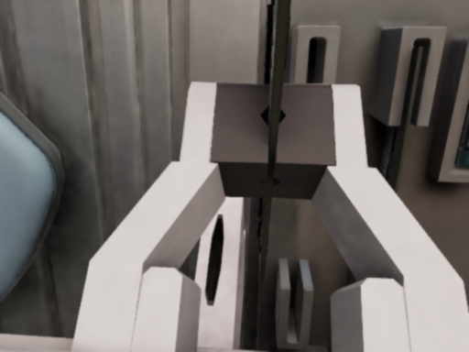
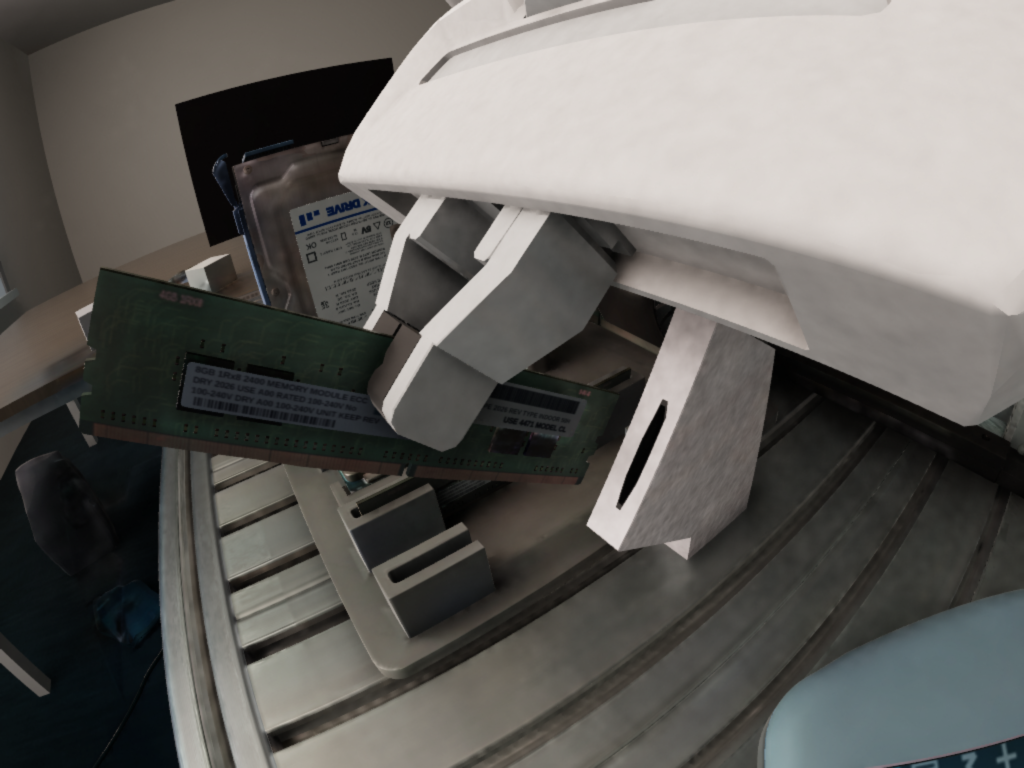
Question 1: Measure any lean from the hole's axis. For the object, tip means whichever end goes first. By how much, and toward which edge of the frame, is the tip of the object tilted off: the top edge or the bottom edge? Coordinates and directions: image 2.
2° toward the bottom edge
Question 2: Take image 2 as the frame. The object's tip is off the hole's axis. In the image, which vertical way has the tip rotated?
Down
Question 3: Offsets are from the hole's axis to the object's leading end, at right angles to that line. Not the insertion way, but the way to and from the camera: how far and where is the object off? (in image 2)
15.8 mm too far from the camera
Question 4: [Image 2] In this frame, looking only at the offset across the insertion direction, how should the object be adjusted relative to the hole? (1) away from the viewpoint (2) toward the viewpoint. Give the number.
2
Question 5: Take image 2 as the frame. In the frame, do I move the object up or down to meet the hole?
down
